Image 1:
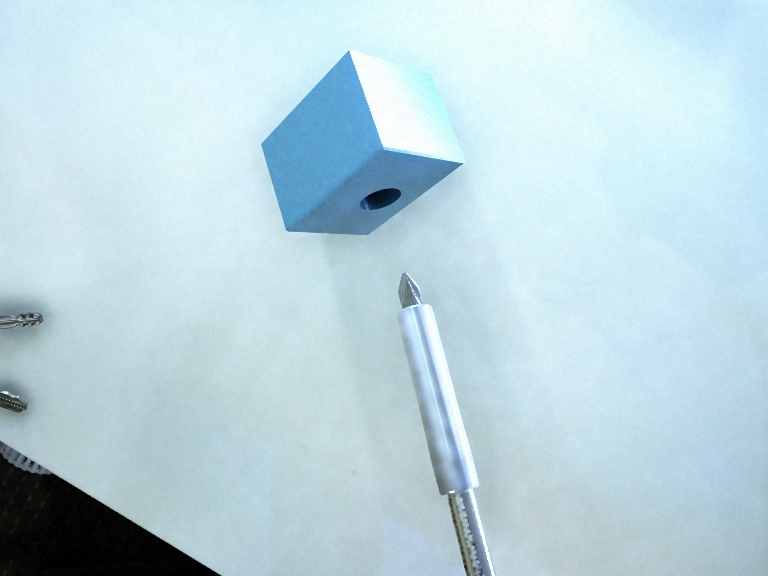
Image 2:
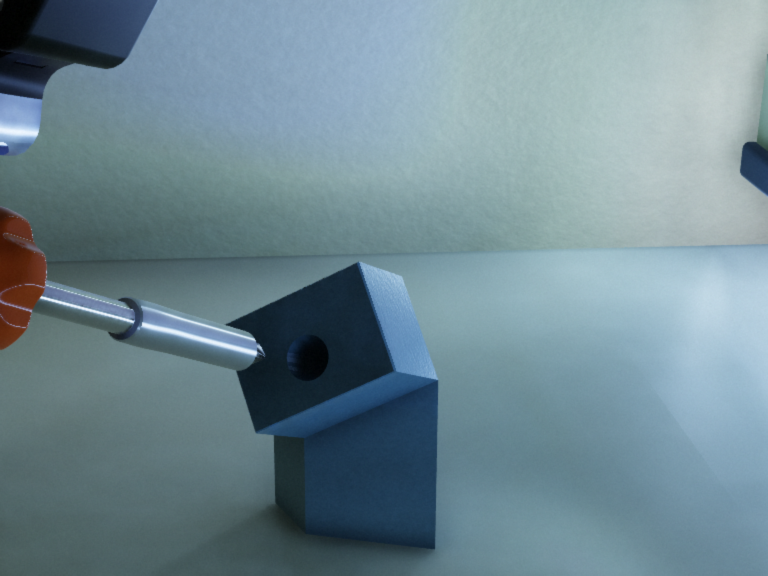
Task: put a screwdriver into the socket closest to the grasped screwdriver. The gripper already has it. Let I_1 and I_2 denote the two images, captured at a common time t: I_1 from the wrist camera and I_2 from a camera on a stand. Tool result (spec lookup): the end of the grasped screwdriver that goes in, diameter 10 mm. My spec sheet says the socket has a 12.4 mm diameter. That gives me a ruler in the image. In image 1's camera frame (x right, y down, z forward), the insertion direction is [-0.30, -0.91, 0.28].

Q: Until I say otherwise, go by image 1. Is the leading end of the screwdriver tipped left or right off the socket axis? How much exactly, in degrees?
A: 4° right
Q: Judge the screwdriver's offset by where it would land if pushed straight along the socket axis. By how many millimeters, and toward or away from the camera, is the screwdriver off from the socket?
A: 2.1 mm away from the camera.
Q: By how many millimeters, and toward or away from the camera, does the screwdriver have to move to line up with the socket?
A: 2.1 mm toward the camera.
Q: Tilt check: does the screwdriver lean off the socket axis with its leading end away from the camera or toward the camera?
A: Away
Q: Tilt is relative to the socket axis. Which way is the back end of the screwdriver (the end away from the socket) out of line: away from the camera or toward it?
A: Toward it
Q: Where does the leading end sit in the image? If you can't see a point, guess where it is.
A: (404, 273)
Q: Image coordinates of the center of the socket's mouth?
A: (380, 199)
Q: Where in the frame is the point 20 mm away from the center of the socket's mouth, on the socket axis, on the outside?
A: (401, 262)
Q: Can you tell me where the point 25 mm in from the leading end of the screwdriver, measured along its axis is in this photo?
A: (426, 359)
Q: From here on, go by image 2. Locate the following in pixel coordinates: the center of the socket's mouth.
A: (307, 357)
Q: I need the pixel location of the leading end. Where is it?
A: (264, 357)
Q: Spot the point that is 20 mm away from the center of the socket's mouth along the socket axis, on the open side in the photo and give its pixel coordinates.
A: (272, 350)
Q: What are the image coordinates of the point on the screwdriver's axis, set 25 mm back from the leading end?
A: (209, 342)
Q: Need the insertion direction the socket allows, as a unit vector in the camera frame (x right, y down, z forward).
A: [0.40, 0.13, 0.91]
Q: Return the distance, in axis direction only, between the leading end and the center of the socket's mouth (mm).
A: 22.3
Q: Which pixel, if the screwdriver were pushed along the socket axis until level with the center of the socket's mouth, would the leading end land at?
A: (304, 364)
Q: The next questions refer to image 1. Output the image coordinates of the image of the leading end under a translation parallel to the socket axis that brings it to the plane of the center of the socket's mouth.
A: (380, 202)
